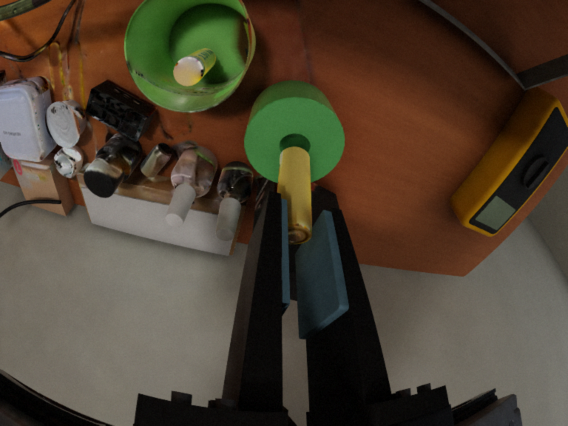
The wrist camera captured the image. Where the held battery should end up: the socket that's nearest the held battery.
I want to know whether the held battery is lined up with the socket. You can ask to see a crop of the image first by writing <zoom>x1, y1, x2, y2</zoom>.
<zoom>190, 90, 370, 270</zoom>
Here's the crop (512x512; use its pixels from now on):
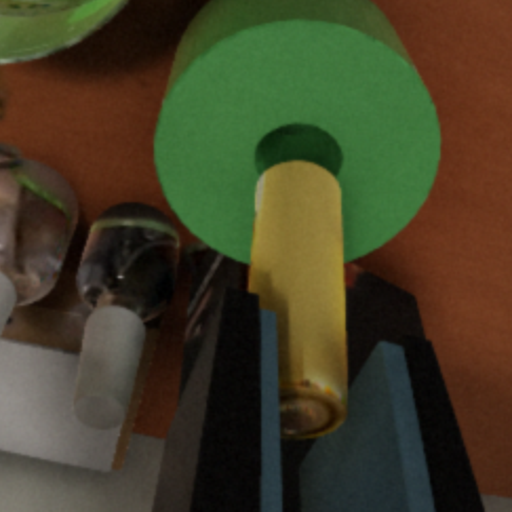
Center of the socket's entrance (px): (298, 158)
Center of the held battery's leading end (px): (298, 188)
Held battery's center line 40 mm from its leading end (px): (293, 385)
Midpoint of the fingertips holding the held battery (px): (291, 397)
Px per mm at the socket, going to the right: 5.2
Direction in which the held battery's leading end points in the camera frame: [0.05, -0.81, 0.59]
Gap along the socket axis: 17.6 mm
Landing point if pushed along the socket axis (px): (293, 141)
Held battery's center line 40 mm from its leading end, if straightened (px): (314, 352)
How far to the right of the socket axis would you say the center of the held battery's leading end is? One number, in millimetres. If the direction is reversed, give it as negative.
-0.6
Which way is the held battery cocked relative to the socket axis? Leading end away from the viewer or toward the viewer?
Toward
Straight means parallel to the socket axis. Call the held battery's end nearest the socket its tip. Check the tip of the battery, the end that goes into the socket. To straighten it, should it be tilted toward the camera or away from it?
Away from it
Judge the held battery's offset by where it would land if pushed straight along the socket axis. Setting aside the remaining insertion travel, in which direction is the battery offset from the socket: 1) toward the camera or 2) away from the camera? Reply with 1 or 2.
1
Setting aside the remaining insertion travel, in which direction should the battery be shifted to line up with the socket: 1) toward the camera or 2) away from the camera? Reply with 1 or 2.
2
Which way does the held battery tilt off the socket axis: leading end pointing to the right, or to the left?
Right
